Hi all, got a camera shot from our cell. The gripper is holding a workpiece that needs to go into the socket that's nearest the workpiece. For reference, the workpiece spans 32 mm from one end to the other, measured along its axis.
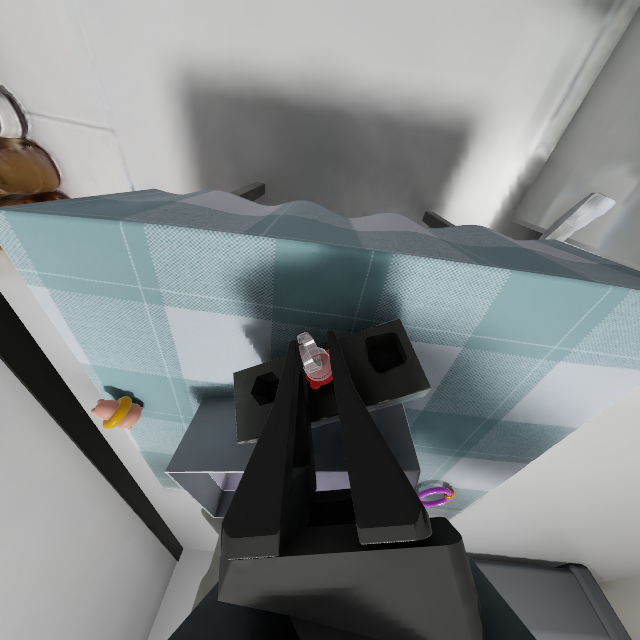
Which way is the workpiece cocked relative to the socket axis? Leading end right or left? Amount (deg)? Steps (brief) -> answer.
Leading end at (322, 369)
30 mm back along its center line: (303, 344)
If it were straight, that would be at (306, 354)
The difference has a component of 3.2 px left
At about 2.01 px/mm, that's 3.2 / 2.01 = 1.6 mm
Its tail end leans asin(1.6 / 30) = 3° that way, so its leading end points right
Answer: Right, 3°
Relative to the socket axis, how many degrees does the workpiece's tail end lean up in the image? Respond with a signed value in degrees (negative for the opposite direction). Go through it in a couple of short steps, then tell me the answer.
Leading end at (322, 369)
30 mm back along its center line: (303, 344)
If it were straight, that would be at (306, 354)
The difference has a component of 10.2 px up in the image
At about 2.01 px/mm, that's 10.2 / 2.01 = 5.1 mm
Its tail end leans asin(5.1 / 30) = 10° that way, so its leading end points down in the image
Answer: 10
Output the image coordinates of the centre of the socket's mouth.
(323, 370)
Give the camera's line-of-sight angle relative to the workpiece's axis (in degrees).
29°
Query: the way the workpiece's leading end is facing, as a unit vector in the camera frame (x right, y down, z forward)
[0.31, 0.55, 0.78]
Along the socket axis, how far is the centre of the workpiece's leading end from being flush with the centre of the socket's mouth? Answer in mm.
3.3 mm
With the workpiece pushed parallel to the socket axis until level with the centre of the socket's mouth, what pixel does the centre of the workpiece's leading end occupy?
(323, 370)
